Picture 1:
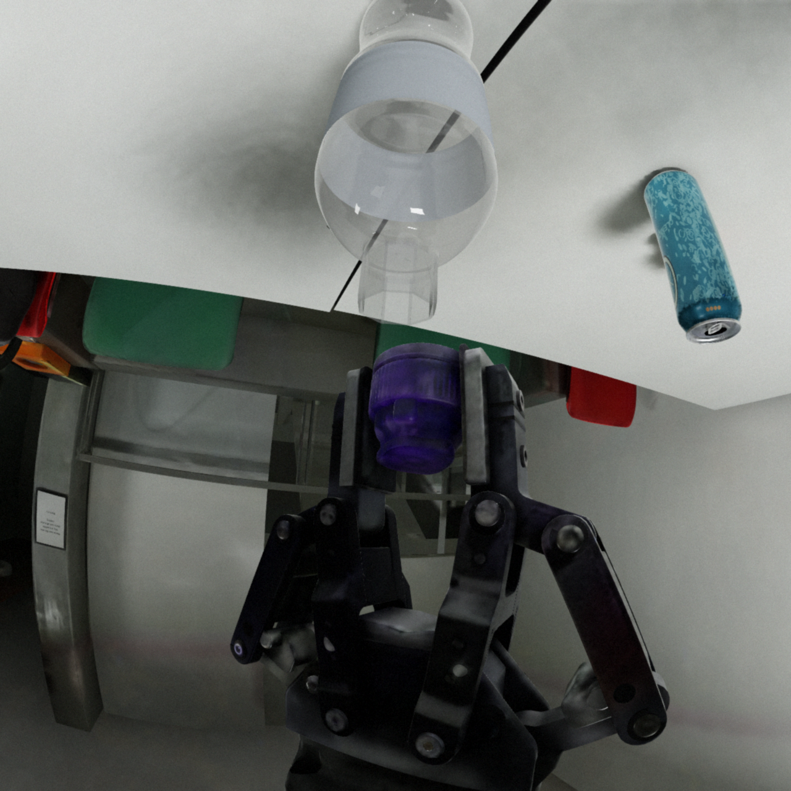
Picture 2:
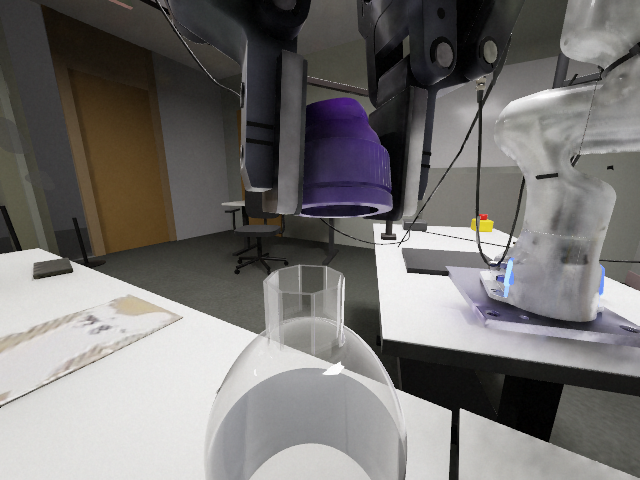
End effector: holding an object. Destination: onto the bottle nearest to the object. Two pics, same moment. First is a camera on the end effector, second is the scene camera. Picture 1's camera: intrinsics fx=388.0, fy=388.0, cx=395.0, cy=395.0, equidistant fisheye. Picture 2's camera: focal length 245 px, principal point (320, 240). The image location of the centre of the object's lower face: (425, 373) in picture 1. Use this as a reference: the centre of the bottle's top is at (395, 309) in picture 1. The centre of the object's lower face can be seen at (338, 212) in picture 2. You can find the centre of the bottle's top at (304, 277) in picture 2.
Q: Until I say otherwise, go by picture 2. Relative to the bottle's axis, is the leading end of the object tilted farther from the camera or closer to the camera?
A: Closer
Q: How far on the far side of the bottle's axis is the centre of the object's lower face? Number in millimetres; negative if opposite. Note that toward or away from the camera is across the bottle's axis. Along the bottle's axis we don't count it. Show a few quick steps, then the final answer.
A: Picture 2: leading end at (338, 212), bottle at (304, 277)
Picture 1: leading end at (425, 373), bottle at (395, 309)
Let g be the gap along the axis, d the offset away from picture 2's camera, and s the offset to the right in picture 2
s ≈ 10.5 mm
In picture 2 it looks 19.6 mm out along the axis: 0.93 g + 0.37 d - 0.03 s = 19.6
In picture 1 it looks 18.8 mm out along the axis: 0.9 g - 0.43 d - 0.07 s = 18.8
Solving: g = 21.5 mm, d = -0.3 mm
=> -0.3
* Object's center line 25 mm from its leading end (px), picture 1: (419, 450)
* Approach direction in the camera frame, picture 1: [0.06, -0.97, 0.23]
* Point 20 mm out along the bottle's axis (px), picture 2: (304, 216)
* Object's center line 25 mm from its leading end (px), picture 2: (337, 131)
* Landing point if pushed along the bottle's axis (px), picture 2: (336, 277)
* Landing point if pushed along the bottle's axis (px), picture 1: (428, 309)
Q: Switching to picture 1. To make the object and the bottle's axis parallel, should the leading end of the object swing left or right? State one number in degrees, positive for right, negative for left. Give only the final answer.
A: -3
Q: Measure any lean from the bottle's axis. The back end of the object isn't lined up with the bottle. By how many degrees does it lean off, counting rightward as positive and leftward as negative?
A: -3°
